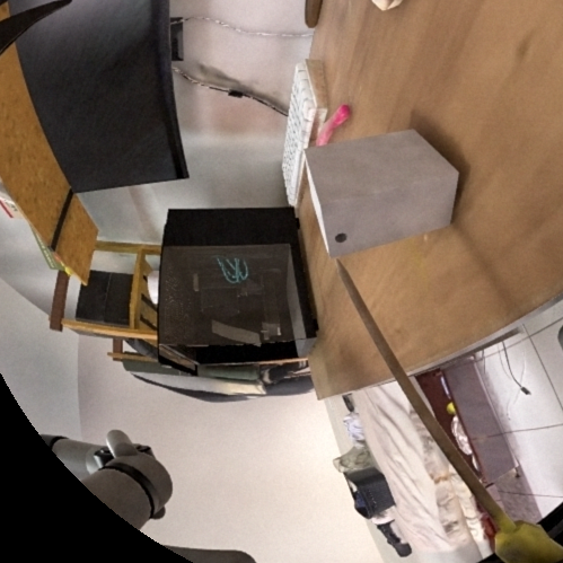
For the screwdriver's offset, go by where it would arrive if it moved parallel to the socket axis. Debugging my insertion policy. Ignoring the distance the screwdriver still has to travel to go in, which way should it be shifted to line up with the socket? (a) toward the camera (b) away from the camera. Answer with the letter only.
a
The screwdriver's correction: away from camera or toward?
Toward the camera.
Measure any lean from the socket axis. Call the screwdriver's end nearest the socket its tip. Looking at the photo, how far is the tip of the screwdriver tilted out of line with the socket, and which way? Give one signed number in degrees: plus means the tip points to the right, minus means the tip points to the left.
-6°
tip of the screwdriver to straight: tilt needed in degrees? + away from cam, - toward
+5°
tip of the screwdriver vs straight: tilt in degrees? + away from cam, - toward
-5°
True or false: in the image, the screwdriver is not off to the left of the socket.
False
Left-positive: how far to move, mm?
-4.9 mm
